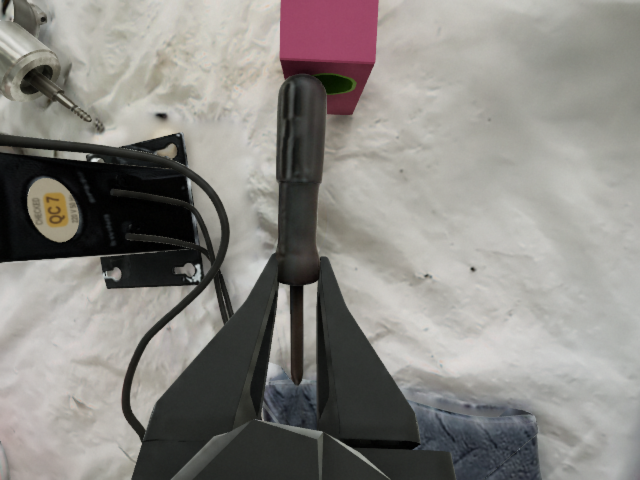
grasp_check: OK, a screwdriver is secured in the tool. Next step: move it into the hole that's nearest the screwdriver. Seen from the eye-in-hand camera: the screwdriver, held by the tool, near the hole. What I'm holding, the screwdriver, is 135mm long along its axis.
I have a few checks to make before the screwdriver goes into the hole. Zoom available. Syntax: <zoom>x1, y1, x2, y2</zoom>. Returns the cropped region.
<zoom>130, 0, 420, 290</zoom>
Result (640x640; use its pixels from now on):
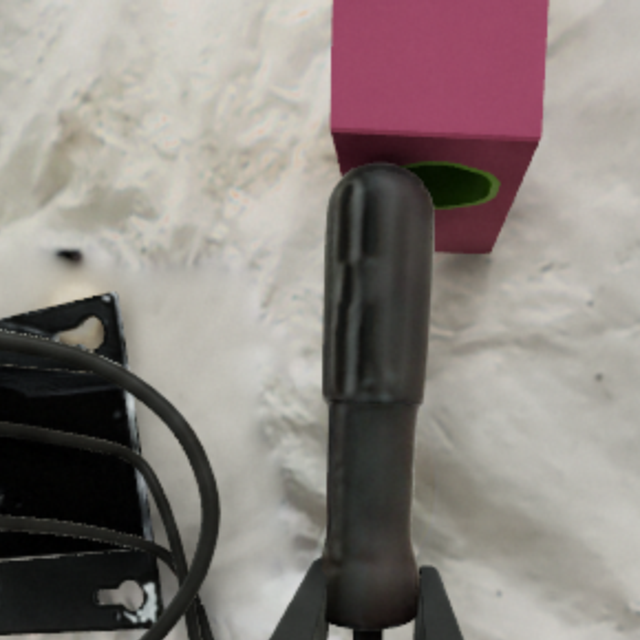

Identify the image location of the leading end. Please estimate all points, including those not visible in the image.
[382, 170]

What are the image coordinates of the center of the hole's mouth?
[436, 187]

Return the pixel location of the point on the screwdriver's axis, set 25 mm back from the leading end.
[378, 311]

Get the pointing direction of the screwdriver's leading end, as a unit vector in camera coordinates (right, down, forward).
[0.04, -0.99, -0.14]

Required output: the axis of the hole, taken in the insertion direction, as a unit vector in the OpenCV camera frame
[0.04, -0.99, -0.11]

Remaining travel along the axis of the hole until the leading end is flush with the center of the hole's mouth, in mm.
2.1 mm

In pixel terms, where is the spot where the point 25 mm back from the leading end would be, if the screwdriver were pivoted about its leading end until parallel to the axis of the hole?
[378, 311]

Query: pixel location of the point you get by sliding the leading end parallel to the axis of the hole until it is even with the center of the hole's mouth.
[382, 158]

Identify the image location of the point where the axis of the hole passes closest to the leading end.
[436, 198]

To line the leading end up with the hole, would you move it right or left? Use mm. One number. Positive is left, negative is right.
-10.5

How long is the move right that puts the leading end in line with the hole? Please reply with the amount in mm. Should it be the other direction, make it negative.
10.5

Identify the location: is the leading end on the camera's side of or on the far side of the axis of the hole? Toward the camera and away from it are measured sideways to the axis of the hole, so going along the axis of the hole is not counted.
camera's side

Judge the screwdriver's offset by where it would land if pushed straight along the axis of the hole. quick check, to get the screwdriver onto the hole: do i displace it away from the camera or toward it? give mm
away from the camera, 12.8 mm

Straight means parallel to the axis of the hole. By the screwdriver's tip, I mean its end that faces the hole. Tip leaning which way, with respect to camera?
Toward the camera.

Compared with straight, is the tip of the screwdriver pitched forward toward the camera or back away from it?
The tip is pitched forward toward the camera.
